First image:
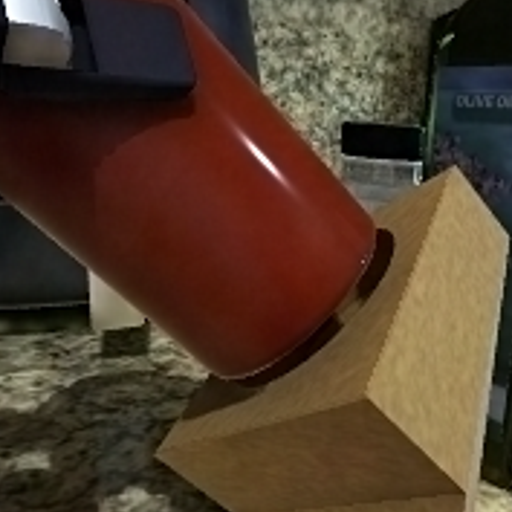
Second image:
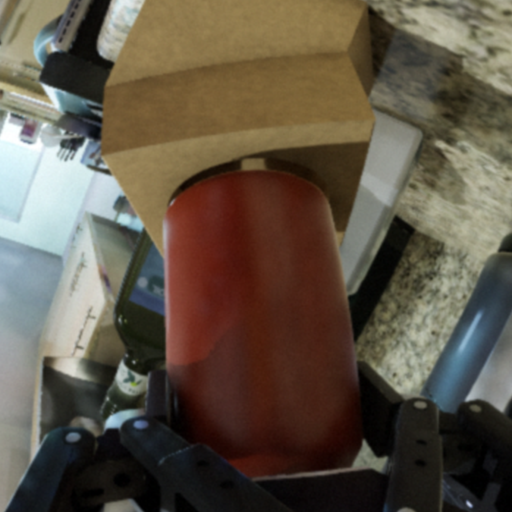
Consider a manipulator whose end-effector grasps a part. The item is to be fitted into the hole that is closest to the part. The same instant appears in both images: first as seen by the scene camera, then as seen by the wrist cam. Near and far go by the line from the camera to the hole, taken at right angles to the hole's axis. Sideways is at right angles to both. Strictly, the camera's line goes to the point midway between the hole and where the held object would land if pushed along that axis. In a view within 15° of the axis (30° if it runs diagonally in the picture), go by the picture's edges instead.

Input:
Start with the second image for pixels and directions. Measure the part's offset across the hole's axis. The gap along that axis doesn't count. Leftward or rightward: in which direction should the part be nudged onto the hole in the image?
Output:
Rightward

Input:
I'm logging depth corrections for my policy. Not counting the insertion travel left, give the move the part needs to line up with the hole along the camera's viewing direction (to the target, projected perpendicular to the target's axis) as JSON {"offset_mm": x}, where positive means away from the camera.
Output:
{"offset_mm": 4}

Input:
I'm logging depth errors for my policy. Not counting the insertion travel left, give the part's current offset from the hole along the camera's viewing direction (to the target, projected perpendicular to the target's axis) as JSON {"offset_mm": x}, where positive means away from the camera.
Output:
{"offset_mm": -4}
